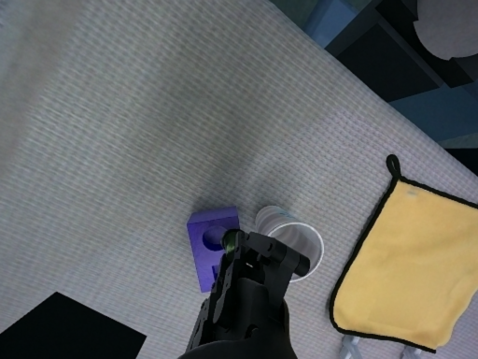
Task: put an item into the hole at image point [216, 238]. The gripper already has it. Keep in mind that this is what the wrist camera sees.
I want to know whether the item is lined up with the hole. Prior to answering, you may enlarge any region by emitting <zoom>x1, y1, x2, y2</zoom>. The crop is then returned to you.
<zoom>190, 190, 300, 300</zoom>
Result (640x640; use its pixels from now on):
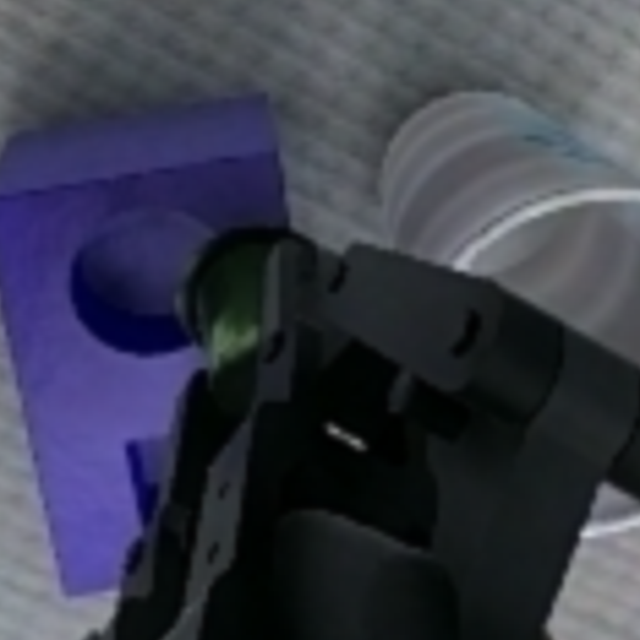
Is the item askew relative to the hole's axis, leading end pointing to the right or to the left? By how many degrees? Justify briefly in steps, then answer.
Leading end at (255, 291)
10 mm back along its center line: (261, 319)
If it were straight, that would be at (258, 317)
The difference has a component of 2.9 px to the right
At about 4.79 px/mm, that's 2.9 / 4.79 = 0.6 mm
Its back end leans asin(0.6 / 10) = 3° that way, so its leading end points to the left
Answer: left, 3 degrees
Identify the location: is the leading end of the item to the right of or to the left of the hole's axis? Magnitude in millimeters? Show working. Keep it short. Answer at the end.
Leading end at (255, 291), hole at (150, 283)
Gap along the axis ≈ 10.3 mm
Pushed straight in, it lands at (252, 268)
Its miss has a component of 102.1 px to the right
Scale that way ≈ 4.4 px/mm
Offset = 102.1 / 4.4 = 23.2 mm
Answer: right, 23.2 mm
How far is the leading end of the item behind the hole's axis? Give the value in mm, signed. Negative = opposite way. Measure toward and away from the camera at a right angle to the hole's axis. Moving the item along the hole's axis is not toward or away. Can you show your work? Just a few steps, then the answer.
Leading end at (255, 291), hole at (150, 283)
Gap along the axis ≈ 10.3 mm
Pushed straight in, it lands at (252, 268)
Its miss has a component of 11.4 px toward the viewer
Scale that way ≈ 4.01 px/mm
Offset = 11.4 / 4.01 = 2.8 mm
Answer: -2.8
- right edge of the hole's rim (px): (232, 280)
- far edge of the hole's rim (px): (152, 356)
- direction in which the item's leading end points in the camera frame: [-0.14, -0.24, 0.96]
